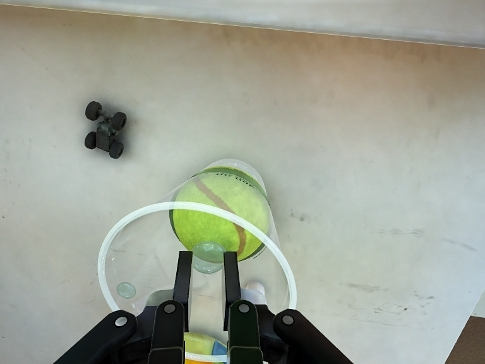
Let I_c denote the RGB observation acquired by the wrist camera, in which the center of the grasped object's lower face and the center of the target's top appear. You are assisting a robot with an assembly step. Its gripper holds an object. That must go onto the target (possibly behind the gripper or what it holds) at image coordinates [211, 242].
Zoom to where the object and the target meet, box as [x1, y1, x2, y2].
[170, 210, 270, 310]
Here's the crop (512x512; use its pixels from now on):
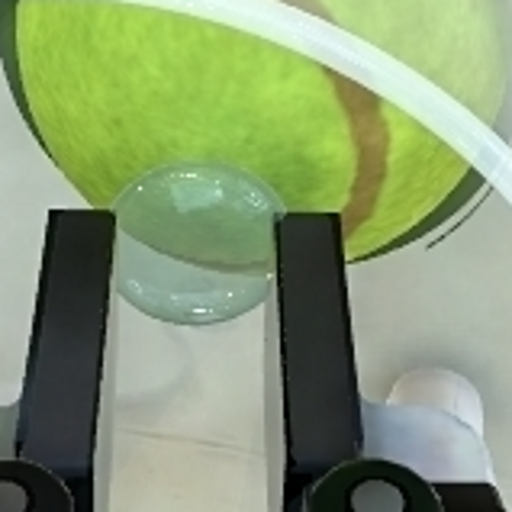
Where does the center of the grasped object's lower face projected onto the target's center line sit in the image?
x=199, y=210
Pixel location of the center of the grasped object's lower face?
x=197, y=226
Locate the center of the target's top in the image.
x=214, y=167
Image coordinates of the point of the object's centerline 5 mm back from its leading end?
x=197, y=255
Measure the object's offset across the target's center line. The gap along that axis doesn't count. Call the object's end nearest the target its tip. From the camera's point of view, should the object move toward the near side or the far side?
Toward the near side.
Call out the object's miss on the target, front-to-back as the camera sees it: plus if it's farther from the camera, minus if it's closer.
+2 mm
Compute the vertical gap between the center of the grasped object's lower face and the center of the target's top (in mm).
8
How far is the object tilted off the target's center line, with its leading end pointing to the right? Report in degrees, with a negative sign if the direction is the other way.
-12
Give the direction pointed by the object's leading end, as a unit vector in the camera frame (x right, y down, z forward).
[-0.08, -0.42, 0.90]
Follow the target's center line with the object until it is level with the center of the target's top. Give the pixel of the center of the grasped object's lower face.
x=213, y=182
